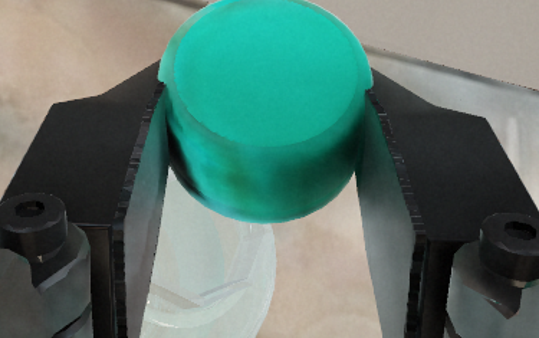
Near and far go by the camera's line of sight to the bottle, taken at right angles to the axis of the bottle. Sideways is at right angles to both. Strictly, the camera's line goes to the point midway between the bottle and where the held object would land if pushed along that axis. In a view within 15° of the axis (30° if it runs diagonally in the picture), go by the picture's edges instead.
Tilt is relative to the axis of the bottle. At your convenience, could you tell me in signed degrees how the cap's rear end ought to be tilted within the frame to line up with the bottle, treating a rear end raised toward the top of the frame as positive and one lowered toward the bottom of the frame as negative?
-24°

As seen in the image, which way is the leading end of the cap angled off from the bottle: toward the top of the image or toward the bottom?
bottom

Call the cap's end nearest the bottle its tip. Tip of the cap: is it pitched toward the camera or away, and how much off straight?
Away, 6°

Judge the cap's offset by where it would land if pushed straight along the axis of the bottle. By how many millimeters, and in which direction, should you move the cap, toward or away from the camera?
9 mm toward the camera

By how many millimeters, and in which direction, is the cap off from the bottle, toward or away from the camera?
9 mm away from the camera

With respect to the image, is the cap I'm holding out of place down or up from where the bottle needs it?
up
